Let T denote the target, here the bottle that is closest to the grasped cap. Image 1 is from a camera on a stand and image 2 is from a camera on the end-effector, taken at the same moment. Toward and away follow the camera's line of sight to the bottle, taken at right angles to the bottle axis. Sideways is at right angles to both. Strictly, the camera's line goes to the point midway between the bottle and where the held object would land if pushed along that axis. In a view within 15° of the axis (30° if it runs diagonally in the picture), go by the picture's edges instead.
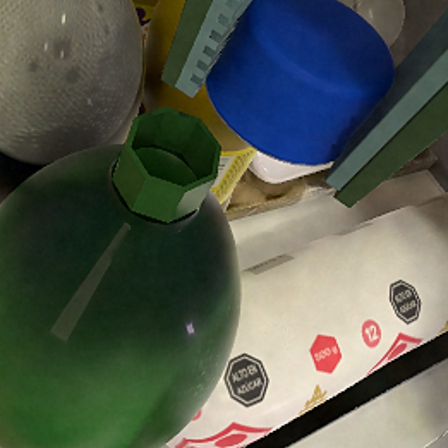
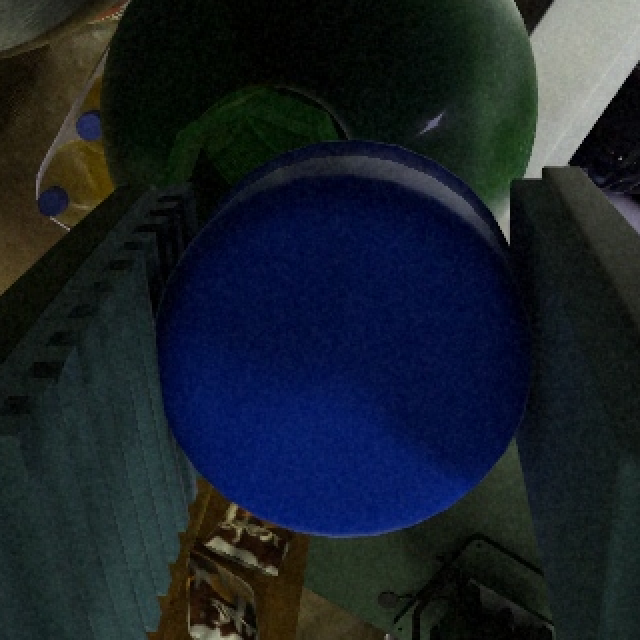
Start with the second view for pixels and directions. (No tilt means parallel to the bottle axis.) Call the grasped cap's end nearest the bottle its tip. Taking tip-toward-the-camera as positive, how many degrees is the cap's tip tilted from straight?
-5 degrees
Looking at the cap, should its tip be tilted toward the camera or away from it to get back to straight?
toward
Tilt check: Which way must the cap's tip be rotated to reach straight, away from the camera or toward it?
The tip must be rotated 5° toward the camera.
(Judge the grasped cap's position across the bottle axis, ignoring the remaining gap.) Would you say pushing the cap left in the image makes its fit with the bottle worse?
No
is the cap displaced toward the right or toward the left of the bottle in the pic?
toward the right
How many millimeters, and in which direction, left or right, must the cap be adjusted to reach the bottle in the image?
14.9 mm, left
